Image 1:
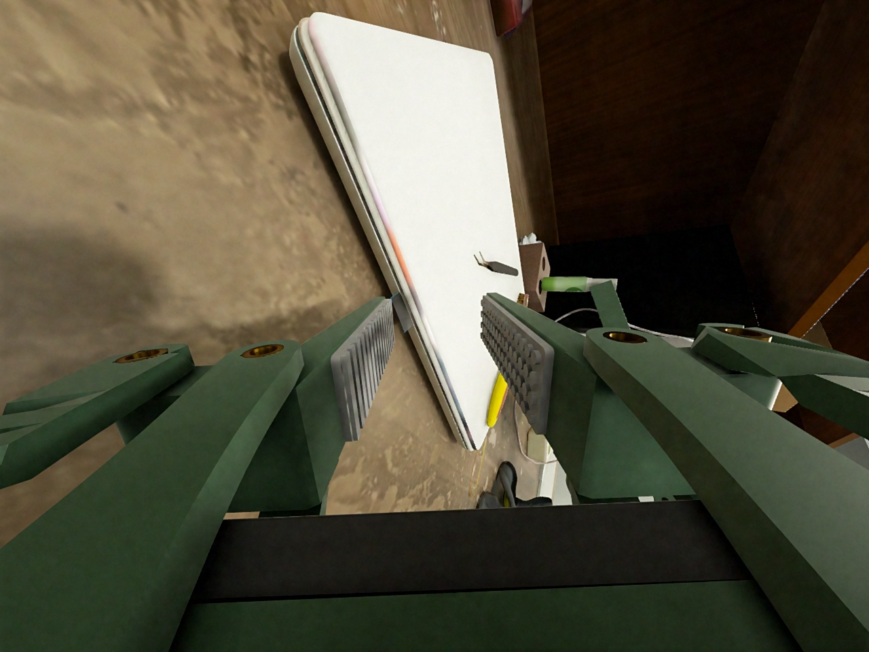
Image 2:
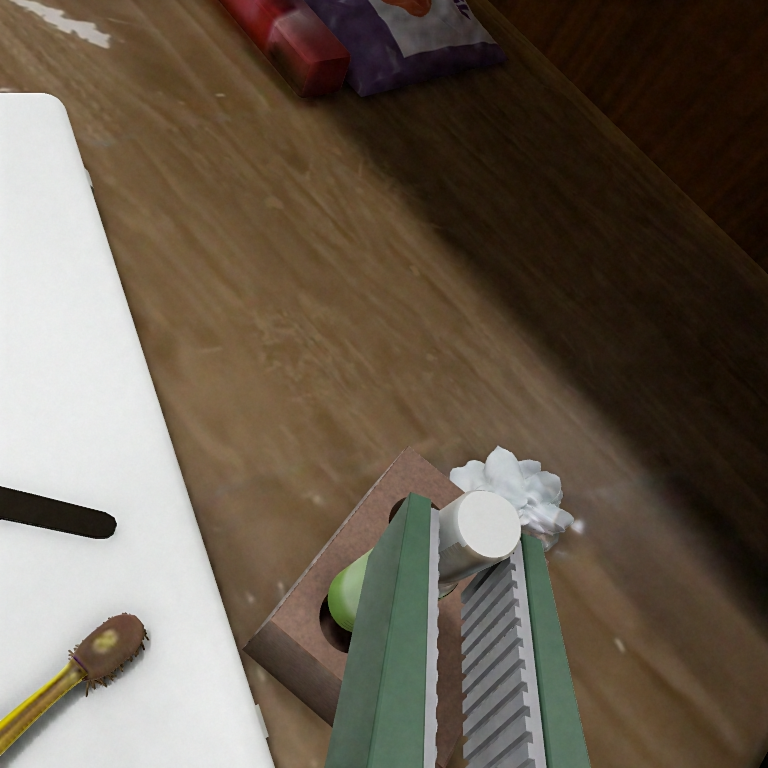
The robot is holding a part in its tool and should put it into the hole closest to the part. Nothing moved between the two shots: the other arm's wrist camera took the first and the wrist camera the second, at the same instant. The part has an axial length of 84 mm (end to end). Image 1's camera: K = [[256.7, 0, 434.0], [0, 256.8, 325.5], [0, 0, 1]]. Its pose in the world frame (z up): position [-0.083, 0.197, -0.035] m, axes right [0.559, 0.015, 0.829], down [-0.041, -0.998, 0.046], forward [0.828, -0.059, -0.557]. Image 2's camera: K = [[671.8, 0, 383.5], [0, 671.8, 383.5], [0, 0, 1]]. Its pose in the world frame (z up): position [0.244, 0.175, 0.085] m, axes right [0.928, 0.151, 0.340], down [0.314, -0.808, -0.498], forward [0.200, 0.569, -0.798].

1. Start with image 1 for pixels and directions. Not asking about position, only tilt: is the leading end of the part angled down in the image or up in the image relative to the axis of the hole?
up

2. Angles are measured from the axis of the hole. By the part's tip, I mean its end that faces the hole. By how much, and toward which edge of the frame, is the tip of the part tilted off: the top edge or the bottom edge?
4° toward the top edge

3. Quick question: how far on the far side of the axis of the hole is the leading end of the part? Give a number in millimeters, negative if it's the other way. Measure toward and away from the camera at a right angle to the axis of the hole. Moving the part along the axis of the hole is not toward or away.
-0.3

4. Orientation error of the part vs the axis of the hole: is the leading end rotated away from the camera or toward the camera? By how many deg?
away, 1°
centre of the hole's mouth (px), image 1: x=540, y=287
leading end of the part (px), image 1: x=542, y=283
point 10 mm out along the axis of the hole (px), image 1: x=548, y=286
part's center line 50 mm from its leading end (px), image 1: x=584, y=284
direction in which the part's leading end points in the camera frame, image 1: [-0.82, -0.11, 0.55]
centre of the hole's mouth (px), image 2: x=353, y=617
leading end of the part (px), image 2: x=357, y=600
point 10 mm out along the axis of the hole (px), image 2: x=364, y=609
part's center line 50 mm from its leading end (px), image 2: x=418, y=563
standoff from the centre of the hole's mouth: 3.4 mm
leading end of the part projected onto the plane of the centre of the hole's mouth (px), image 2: x=353, y=602
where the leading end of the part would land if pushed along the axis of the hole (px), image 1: x=540, y=284

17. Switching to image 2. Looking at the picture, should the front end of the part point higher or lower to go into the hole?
lower

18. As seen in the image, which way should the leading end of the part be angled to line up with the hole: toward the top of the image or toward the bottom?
bottom

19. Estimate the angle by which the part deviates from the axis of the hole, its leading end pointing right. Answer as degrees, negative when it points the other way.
1
